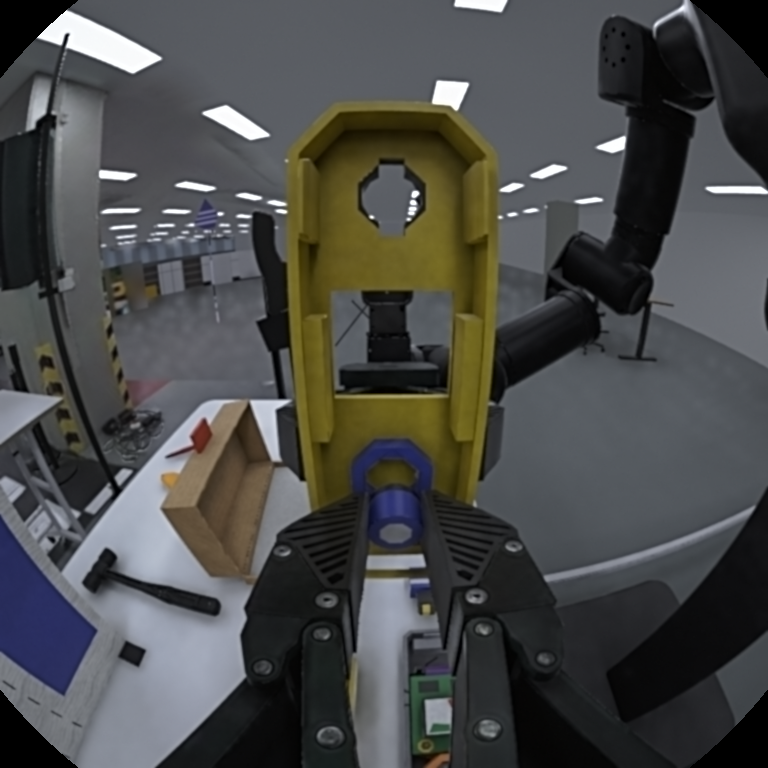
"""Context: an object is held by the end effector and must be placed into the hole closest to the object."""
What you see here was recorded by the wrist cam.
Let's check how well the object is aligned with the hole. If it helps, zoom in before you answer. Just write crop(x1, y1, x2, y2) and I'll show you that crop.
crop(320, 440, 440, 560)
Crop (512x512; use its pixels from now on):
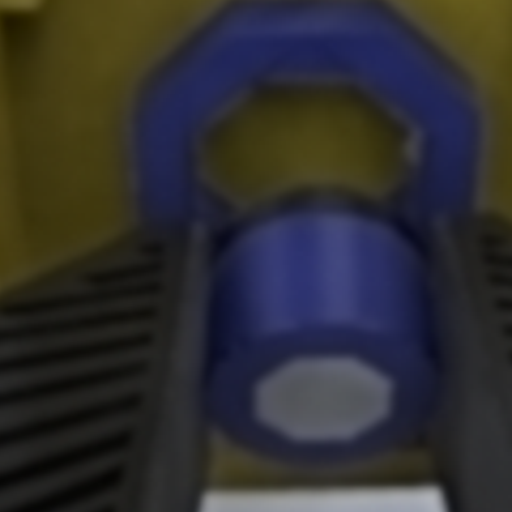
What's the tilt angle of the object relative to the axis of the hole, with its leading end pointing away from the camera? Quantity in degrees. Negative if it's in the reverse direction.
-7
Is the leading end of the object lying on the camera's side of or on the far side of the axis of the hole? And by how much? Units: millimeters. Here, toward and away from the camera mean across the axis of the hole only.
Far side, 3.7 mm
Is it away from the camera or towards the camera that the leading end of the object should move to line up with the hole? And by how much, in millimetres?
Towards, 3.7 mm
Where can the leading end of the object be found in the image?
(316, 251)
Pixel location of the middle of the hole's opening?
(306, 180)
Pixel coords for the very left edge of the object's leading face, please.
(212, 255)
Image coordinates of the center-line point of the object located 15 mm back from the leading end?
(321, 363)
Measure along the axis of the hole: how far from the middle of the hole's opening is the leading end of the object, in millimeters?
7.3 mm
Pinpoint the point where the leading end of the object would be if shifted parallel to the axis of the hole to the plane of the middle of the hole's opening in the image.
(313, 208)
